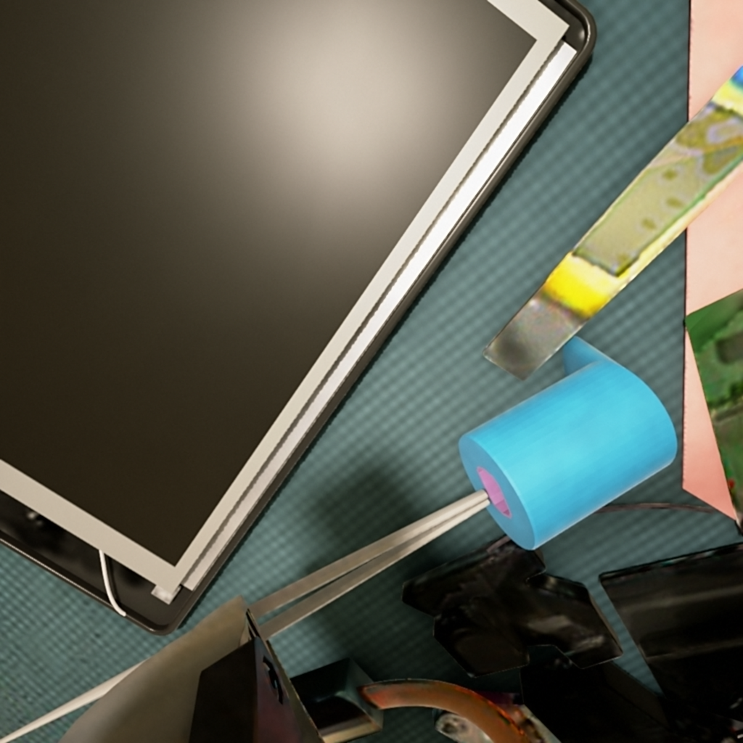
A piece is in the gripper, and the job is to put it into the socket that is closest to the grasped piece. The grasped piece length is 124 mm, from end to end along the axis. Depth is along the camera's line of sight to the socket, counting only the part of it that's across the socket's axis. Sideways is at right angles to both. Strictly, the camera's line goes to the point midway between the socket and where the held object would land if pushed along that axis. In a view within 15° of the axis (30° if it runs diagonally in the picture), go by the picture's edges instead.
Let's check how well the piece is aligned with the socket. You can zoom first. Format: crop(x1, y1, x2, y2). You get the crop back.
crop(350, 410, 540, 600)
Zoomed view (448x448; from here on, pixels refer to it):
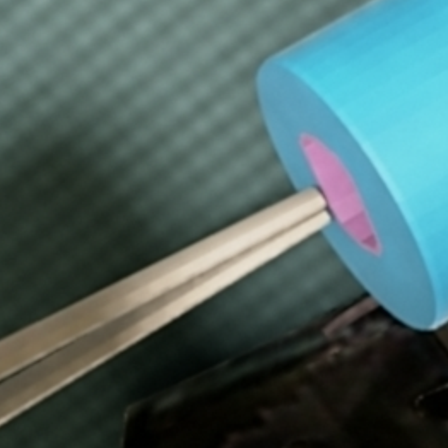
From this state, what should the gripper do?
Shift the piece 4.8 mm toward the camera. Then guide it straight in.
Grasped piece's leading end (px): [321, 203]
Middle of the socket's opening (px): [339, 193]
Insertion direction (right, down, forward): [0.87, -0.45, 0.18]
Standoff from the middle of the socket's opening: 0.8 mm
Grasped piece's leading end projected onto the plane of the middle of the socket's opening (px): [328, 199]
